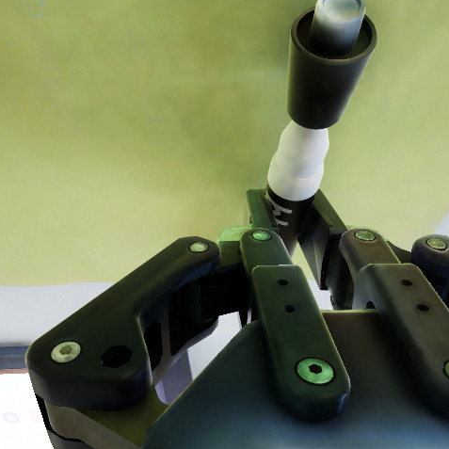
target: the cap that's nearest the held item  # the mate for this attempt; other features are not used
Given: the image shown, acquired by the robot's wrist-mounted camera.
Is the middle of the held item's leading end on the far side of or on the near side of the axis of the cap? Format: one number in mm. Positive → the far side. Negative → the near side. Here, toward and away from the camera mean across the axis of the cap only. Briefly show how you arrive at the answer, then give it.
Leading end at (311, 116), cap at (314, 107)
Gap along the axis ≈ 3.7 mm
Pushed straight in, it lands at (314, 107)
Its miss has a component of 0.5 px to the near side
Scale that way ≈ 2.88 px/mm
Offset = 0.5 / 2.88 = 0.2 mm
So: -0.2

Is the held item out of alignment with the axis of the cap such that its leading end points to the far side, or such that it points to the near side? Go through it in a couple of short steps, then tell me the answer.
Leading end at (311, 116)
50 mm back along its center line: (283, 213)
If it were straight, that would be at (288, 207)
The difference has a component of 7.6 px to the near side
At about 2.3 px/mm, that's 7.6 / 2.3 = 3.3 mm
Its rear end leans asin(3.3 / 50) = 4° that way, so its leading end points to the far side
So: Far side

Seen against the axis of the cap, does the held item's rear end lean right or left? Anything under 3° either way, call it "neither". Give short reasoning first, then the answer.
Leading end at (311, 116)
50 mm back along its center line: (283, 213)
If it were straight, that would be at (288, 207)
The difference has a component of 3.2 px left
At about 2.67 px/mm, that's 3.2 / 2.67 = 1.2 mm
Its rear end leans asin(1.2 / 50) = 1° that way, so its leading end points right
So: neither

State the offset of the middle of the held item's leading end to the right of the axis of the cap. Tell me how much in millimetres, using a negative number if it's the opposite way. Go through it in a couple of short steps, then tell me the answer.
Leading end at (311, 116), cap at (314, 107)
Gap along the axis ≈ 3.7 mm
Pushed straight in, it lands at (314, 107)
Its miss has a component of 0.1 px left
Scale that way ≈ 3.77 px/mm
Offset = 0.1 / 3.77 = 0.0 mm
So: 0.0
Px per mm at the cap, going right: 3.8
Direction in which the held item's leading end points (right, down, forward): [0.01, -0.47, -0.88]
